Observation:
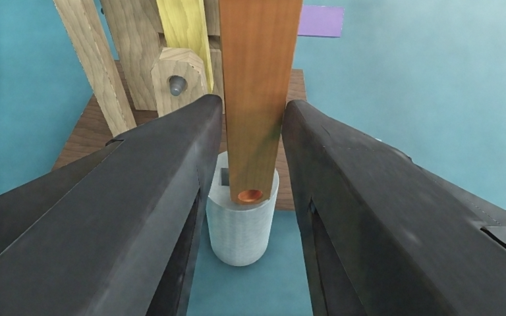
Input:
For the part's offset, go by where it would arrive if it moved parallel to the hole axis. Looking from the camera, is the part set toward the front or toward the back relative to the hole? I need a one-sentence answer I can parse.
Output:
It is set toward the front.
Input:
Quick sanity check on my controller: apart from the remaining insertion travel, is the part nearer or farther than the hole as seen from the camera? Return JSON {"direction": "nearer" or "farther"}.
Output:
{"direction": "nearer"}
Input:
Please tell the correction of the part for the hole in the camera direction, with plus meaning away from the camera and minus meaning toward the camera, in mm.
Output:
+9 mm
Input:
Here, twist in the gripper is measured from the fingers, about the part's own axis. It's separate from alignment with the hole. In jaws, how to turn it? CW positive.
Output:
+7°
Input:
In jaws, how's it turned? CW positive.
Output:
-7°
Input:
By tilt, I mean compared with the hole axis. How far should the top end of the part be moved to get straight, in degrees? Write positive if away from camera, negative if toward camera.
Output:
+5°
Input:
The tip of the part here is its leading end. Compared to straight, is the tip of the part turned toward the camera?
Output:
No
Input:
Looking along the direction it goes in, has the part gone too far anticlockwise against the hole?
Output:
Yes
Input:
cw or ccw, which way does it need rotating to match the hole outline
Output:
cw
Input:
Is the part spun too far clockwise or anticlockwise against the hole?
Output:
anticlockwise
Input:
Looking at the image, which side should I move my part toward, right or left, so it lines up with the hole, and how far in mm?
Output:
Left, 4 mm
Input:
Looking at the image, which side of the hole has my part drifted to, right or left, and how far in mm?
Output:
Right, 4 mm
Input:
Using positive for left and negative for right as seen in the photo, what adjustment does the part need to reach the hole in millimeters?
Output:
+4 mm
